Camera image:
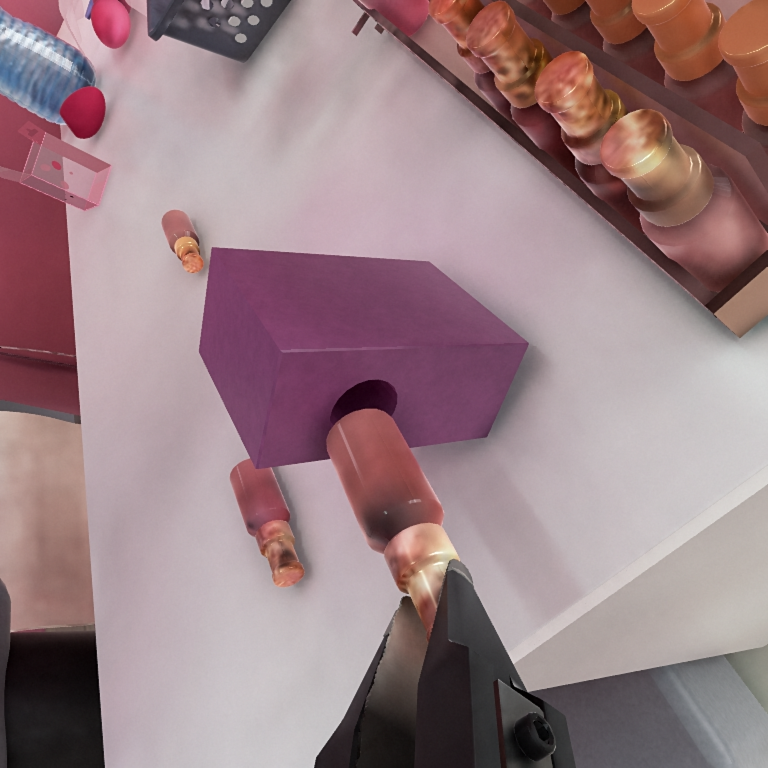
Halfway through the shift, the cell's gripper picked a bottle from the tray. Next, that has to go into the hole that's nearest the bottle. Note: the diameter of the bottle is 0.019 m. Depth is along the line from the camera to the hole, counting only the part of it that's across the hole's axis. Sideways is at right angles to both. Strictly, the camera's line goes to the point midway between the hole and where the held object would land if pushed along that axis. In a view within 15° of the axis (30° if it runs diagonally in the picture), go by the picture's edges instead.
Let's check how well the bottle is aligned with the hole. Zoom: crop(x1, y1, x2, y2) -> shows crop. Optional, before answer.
crop(240, 360, 550, 670)
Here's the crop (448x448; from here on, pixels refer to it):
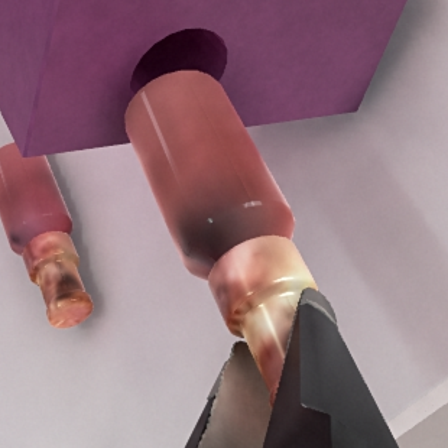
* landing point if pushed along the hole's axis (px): (159, 86)
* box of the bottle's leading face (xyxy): [122, 65, 218, 139]
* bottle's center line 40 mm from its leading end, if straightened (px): (289, 270)
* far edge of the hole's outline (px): (200, 101)
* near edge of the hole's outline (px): (157, 41)
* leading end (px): (171, 104)
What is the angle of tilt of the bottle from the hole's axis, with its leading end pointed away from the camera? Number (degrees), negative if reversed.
0
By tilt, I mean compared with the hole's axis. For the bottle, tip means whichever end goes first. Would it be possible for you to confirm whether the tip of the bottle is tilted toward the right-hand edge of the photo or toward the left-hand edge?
It is tilted toward the right-hand edge.
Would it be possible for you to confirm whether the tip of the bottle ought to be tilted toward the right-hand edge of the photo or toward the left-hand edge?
It ought to be tilted toward the left-hand edge.
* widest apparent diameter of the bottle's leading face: 102 px
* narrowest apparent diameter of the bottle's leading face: 66 px
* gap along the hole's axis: 5.1 mm
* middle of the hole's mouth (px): (180, 72)
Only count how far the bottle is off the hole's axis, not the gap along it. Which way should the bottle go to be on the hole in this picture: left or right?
right
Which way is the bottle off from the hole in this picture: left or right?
left
